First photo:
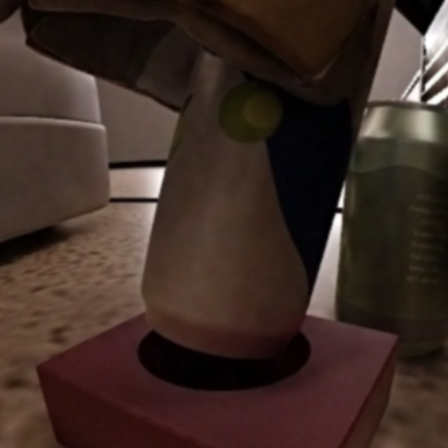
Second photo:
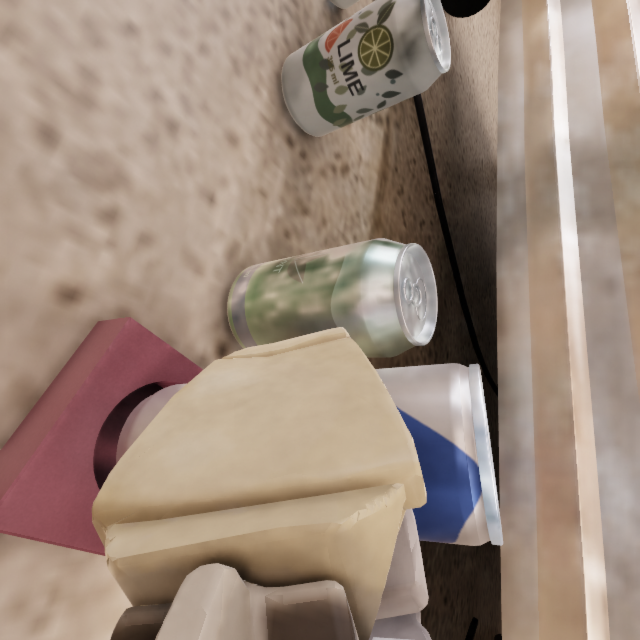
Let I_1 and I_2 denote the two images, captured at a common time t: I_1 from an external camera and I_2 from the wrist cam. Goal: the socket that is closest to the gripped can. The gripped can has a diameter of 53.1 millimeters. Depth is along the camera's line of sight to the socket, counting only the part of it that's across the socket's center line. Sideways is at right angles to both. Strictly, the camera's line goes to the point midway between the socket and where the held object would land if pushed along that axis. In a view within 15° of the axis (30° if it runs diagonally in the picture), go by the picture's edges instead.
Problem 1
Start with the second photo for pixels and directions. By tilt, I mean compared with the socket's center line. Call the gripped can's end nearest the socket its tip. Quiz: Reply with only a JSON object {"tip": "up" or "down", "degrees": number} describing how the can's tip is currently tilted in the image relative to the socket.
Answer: {"tip": "down", "degrees": 9.1}
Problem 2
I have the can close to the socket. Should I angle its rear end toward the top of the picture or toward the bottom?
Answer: Bottom
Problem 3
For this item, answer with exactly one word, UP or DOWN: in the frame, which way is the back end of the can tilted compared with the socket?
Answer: UP
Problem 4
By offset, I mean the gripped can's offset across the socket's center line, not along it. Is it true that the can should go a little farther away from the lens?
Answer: Yes
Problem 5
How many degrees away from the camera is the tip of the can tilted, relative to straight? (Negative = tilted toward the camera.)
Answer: -10.3°
